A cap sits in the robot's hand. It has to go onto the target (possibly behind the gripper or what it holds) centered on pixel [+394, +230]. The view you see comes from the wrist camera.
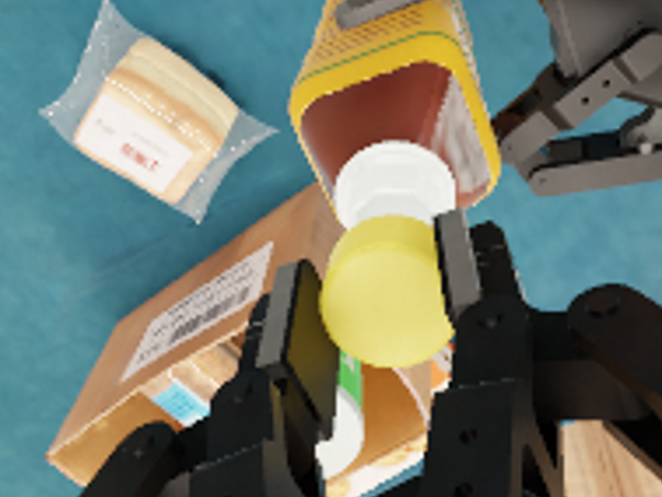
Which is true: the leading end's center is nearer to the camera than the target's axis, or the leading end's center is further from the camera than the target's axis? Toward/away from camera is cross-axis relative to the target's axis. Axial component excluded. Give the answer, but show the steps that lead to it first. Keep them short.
Leading end at (394, 275), target at (394, 230)
Gap along the axis ≈ 17.3 mm
Pushed straight on, it lands at (394, 237)
Its miss has a component of 6.8 px further from the camera
Scale that way ≈ 3.39 px/mm
Offset = 6.8 / 3.39 = 2.0 mm
Answer: further
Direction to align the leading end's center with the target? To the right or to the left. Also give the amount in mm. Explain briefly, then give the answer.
Leading end at (394, 275), target at (394, 230)
Gap along the axis ≈ 17.3 mm
Pushed straight on, it lands at (394, 237)
Its miss has a component of 0.1 px to the right
Scale that way ≈ 3.94 px/mm
Offset = 0.1 / 3.94 = 0.0 mm
Answer: 0.0 mm
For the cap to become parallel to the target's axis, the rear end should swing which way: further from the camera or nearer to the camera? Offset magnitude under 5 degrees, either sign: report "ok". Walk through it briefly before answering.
Leading end at (394, 275)
10 mm back along its center line: (391, 294)
If it were straight, that would be at (393, 299)
The difference has a component of 5.3 px nearer to the camera
At about 3.65 px/mm, that's 5.3 / 3.65 = 1.5 mm
Its rear end leans asin(1.5 / 10) = 9° that way, so its leading end points further from the camera
Answer: further
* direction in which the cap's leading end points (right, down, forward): [0.07, -0.37, 0.93]
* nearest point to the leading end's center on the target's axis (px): (394, 268)
